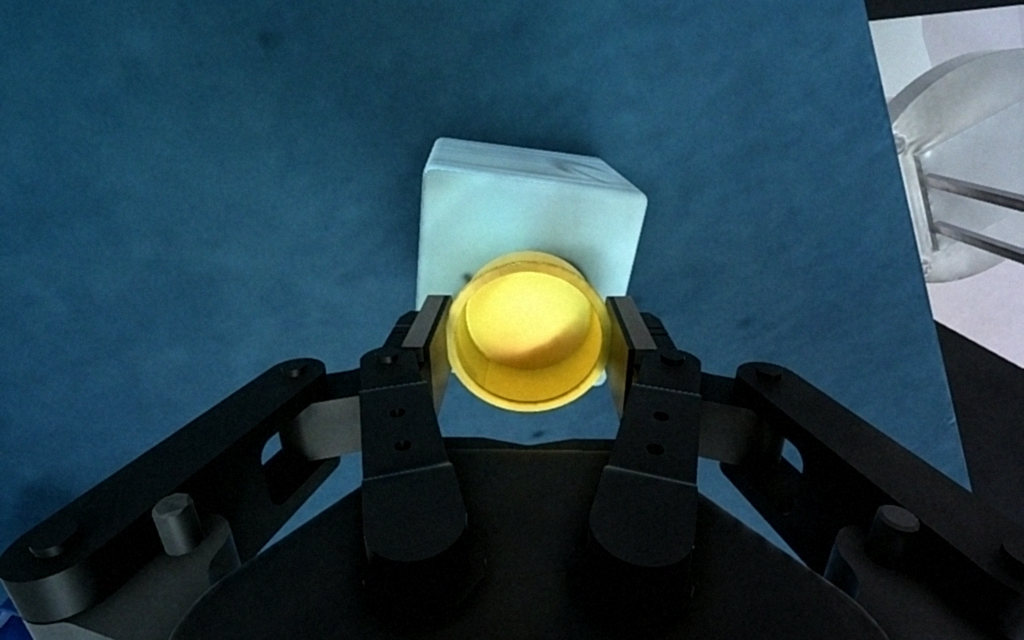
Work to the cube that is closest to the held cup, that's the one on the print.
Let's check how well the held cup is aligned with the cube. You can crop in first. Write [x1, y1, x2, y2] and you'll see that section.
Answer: [290, 20, 730, 460]
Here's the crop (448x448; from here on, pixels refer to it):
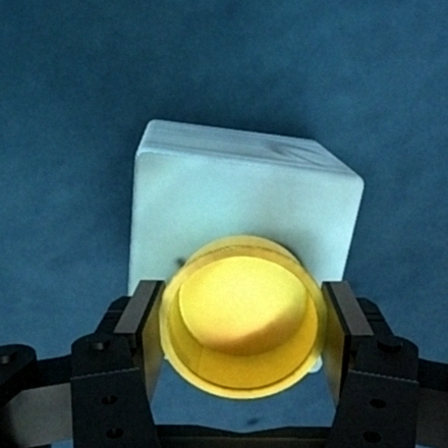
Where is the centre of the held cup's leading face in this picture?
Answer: (242, 299)
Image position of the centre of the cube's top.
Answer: (238, 274)
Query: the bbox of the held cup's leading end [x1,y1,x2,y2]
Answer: [174, 234, 310, 357]
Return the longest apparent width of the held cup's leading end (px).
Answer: 136
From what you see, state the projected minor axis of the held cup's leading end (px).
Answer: 123
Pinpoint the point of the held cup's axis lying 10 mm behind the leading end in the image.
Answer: (242, 313)
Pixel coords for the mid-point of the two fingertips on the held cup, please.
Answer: (243, 317)
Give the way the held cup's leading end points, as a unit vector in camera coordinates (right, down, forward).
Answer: [0.03, -0.43, 0.90]
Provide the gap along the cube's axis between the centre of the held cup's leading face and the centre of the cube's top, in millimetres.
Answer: 12
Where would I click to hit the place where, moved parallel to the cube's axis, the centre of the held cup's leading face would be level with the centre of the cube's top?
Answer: (238, 283)
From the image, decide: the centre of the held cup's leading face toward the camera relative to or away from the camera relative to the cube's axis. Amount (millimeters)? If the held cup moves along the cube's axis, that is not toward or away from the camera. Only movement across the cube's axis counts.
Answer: 3 mm away
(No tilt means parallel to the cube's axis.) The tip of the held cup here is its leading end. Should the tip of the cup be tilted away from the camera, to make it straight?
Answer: No
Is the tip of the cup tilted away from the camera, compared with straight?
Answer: Yes
